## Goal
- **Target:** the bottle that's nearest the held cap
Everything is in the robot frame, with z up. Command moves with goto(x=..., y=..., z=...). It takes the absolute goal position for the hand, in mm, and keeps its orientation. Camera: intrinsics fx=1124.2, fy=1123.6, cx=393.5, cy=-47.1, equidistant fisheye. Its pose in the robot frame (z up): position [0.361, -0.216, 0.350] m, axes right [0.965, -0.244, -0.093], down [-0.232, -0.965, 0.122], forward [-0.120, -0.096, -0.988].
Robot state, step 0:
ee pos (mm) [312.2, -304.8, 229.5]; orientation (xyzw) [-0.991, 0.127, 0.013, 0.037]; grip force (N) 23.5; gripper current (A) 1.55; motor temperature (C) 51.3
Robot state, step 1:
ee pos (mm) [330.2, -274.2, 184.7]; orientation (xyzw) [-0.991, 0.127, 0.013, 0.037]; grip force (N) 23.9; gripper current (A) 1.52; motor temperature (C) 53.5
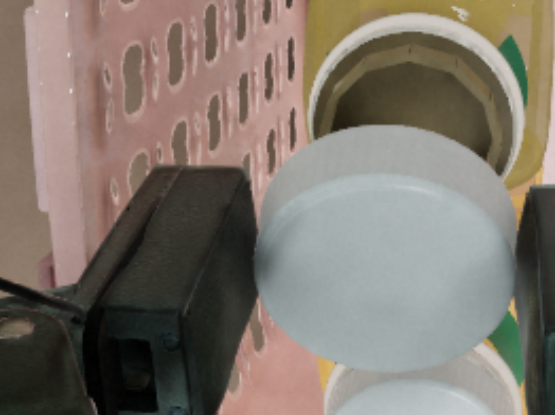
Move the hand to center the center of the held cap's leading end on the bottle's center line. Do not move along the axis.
goto(x=331.3, y=-271.0, z=184.7)
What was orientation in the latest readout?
[-0.991, 0.127, 0.013, 0.037]
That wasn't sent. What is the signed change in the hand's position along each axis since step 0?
[18.0, 30.6, -44.8]
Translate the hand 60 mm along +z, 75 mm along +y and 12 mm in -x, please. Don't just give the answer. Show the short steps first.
Now at [330.2, -274.2, 184.7]
Move by [-12.0, 75.0, 60.0]
x: 330.2 - 12.0 = 318.2
y: -274.2 + 75.0 = -199.2
z: 184.7 + 60.0 = 244.7
Answer: goto(x=318.2, y=-199.2, z=244.7)
